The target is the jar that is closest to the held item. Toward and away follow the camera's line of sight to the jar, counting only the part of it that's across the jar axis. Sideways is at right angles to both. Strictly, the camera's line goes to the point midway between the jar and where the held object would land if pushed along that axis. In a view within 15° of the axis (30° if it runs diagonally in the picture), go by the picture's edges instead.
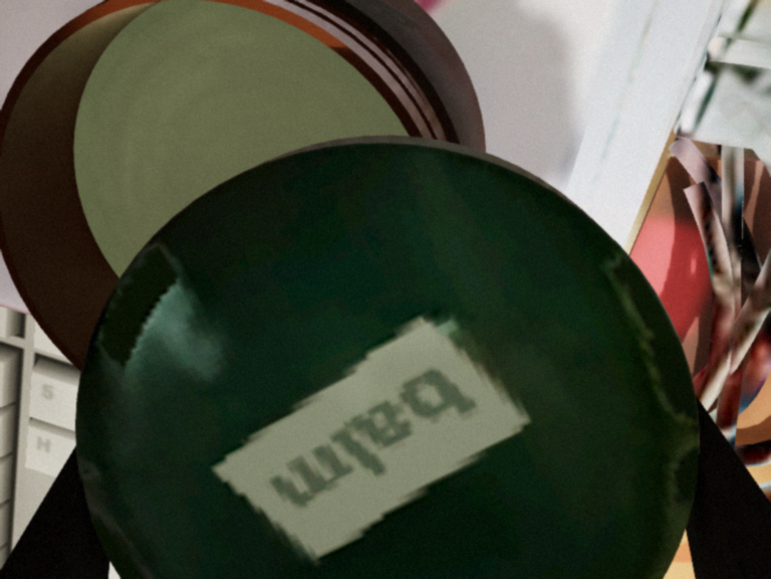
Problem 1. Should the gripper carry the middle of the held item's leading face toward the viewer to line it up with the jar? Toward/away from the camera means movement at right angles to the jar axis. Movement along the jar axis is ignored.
Yes

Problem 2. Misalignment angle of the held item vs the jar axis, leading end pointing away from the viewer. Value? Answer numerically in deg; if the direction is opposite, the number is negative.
+13

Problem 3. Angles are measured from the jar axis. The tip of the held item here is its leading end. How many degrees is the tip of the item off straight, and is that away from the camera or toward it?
13°, away from the camera
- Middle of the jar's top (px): [212, 240]
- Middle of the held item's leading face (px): [387, 416]
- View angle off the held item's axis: 22°
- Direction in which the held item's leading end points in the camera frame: [0.06, -0.24, 0.97]
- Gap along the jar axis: 10.7 mm
